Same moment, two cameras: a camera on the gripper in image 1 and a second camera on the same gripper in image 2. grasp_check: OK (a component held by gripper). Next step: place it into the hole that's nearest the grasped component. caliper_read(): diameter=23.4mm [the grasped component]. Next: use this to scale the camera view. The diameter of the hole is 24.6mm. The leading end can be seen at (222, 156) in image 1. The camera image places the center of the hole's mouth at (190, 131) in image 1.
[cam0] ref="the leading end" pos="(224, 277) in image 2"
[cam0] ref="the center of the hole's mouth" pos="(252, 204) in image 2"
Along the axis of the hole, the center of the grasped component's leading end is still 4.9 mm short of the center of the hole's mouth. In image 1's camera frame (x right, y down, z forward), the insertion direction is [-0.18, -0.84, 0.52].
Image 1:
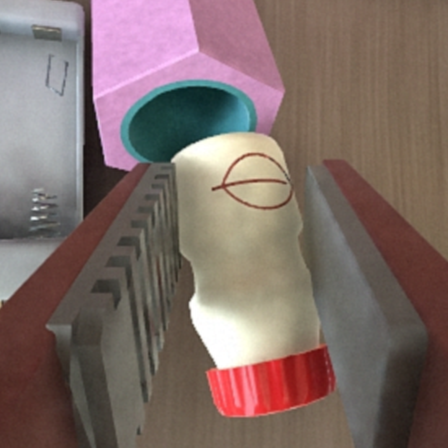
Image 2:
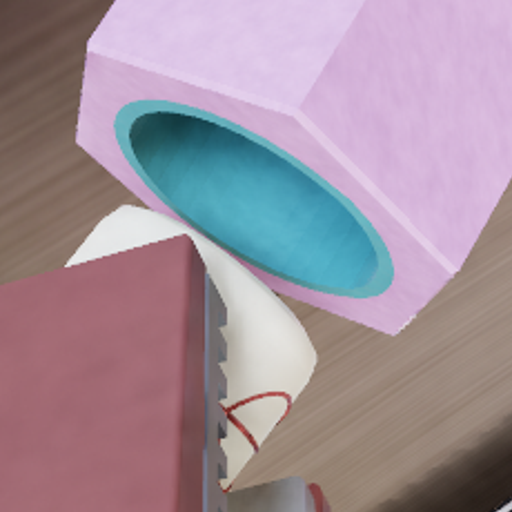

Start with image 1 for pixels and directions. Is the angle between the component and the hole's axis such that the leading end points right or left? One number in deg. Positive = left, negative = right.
+0.9

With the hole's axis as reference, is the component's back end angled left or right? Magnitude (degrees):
right, 0.9°

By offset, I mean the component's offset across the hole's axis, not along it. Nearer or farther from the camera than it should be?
farther

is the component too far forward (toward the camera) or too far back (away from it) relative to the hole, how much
too far back, 3.6 mm

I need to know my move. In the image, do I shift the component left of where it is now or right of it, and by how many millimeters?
Left of it, 5.4 mm

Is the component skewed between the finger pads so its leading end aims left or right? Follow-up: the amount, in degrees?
left, 11.8°

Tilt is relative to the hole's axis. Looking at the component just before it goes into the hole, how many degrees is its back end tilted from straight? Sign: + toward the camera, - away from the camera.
-9.8°

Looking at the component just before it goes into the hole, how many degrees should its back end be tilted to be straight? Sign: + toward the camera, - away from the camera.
+9.8°
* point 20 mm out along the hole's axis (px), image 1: (205, 220)
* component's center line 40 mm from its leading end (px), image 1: (271, 371)
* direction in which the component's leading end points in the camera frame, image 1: [-0.20, -0.91, 0.36]
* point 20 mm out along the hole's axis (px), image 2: (134, 396)
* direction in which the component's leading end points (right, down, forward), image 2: [0.60, -0.79, 0.15]
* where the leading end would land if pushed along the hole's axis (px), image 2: (251, 234)
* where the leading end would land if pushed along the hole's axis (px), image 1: (218, 137)

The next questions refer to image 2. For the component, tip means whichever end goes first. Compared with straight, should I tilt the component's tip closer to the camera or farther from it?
Farther from the camera.

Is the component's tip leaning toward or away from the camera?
It's leaning toward the camera.

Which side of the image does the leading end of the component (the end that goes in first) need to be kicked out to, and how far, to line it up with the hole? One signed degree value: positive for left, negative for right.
6.3°

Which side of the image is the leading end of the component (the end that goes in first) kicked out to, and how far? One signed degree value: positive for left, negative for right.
-6.3°
